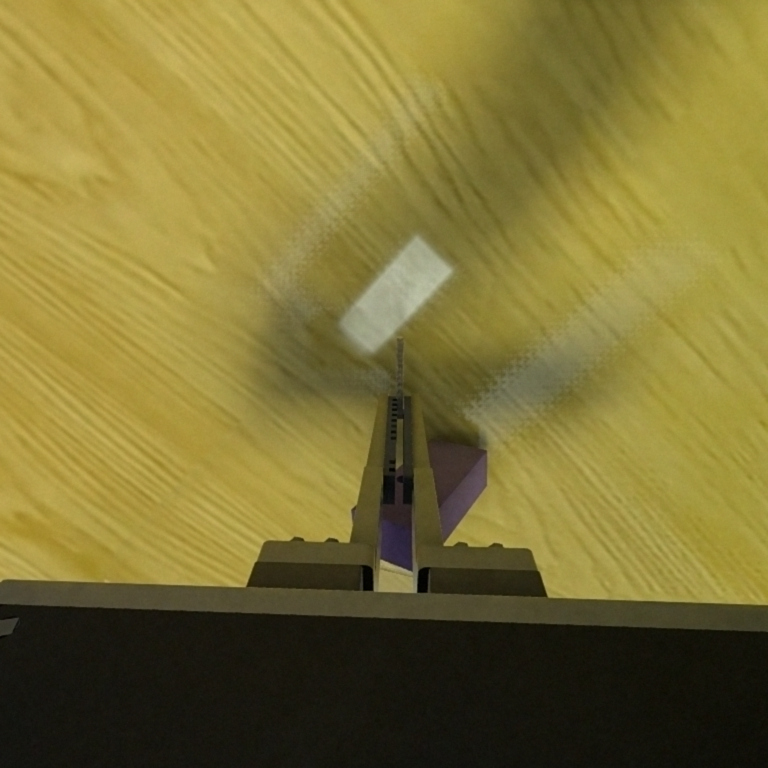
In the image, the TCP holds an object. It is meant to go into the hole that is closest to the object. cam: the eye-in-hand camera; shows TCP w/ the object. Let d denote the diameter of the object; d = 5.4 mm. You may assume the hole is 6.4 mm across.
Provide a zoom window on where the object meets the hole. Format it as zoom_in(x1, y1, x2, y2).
zoom_in(320, 310, 530, 520)
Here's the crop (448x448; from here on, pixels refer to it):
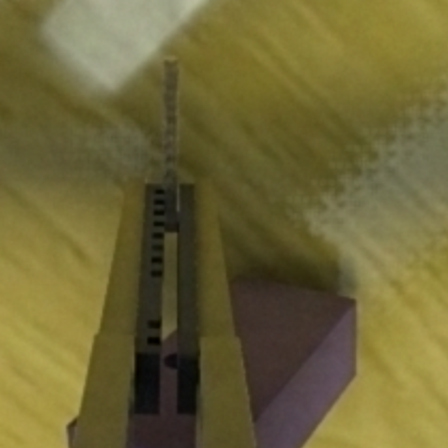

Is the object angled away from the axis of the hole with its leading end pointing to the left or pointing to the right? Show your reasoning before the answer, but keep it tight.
Leading end at (169, 228)
30 mm back along its center line: (170, 88)
If it were straight, that would be at (159, 83)
The difference has a component of 10.3 px to the right
At about 5.3 px/mm, that's 10.3 / 5.3 = 1.9 mm
Its rear end leans asin(1.9 / 30) = 4° that way, so its leading end points to the left
=> Left

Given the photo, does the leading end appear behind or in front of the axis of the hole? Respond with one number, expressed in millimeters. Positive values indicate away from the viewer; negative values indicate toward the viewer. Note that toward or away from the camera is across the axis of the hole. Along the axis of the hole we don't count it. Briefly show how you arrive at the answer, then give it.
Leading end at (169, 228), hole at (178, 360)
Gap along the axis ≈ 28.0 mm
Pushed straight in, it lands at (177, 351)
Its miss has a component of 8.8 px away from the viewer
Scale that way ≈ 2.5 px/mm
Offset = 8.8 / 2.5 = 3.5 mm
=> +3.5

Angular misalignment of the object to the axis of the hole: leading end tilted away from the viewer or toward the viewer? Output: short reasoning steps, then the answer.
If it were straight, the object would be seen about 67° from end-on
It's seen about 60° from end-on
Its rear end leans 67 - 60 = 7° toward the viewer, so its leading end points away from the viewer
=> Away
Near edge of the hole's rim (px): (178, 369)
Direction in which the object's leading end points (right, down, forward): [0.01, 0.90, 0.43]
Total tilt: 8°
